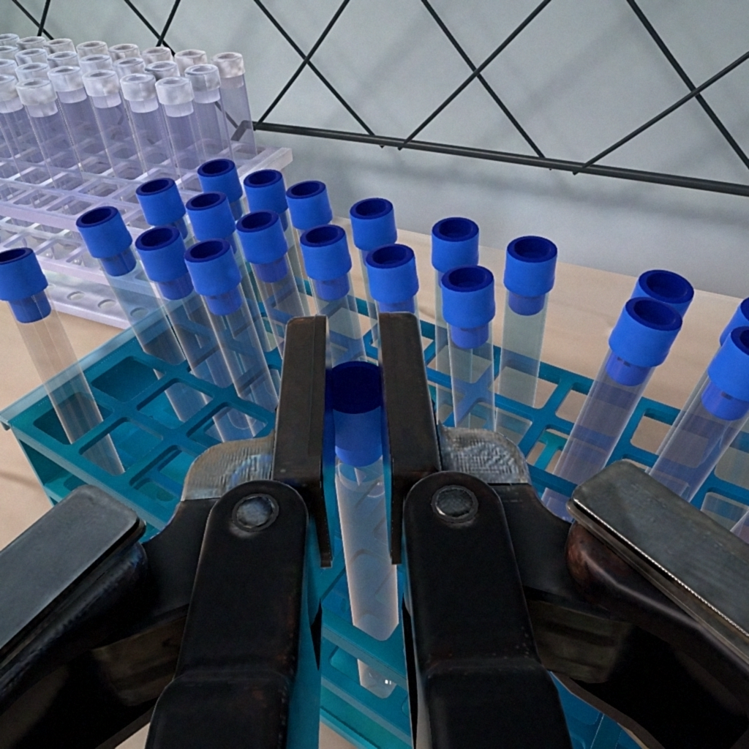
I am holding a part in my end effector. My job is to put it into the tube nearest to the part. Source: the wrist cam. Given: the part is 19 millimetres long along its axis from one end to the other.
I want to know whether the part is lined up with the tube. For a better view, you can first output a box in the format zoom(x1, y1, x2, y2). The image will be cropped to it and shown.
zoom(290, 320, 480, 510)
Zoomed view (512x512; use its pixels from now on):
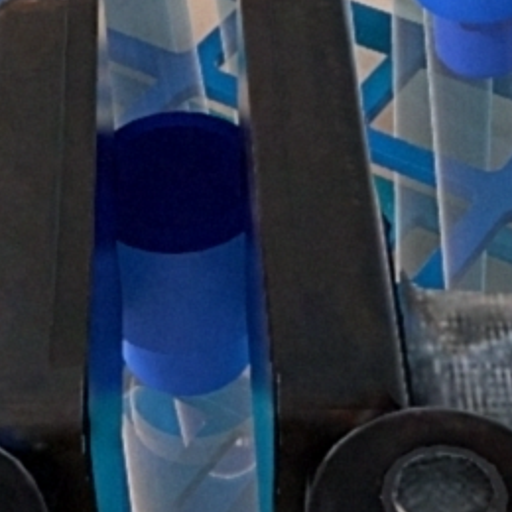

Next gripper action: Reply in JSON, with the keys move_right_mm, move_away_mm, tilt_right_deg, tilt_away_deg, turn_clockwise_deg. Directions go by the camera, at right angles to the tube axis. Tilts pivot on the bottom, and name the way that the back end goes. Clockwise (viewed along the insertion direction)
{"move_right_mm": 0.3, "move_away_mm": -2.7, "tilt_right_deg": 0, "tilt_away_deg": 6, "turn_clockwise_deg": 0}
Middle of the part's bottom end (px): (189, 348)
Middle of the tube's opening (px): (197, 386)
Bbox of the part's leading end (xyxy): [122, 296, 256, 404]
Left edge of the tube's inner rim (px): (130, 392)
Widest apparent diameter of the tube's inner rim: 134 px
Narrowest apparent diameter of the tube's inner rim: 100 px
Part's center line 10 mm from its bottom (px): (183, 263)
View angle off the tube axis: 41.8°
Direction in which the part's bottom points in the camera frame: [0.03, 0.69, 0.73]
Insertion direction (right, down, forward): [0.04, 0.76, 0.65]
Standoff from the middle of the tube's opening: 1.2 mm
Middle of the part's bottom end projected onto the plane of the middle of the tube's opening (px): (190, 360)
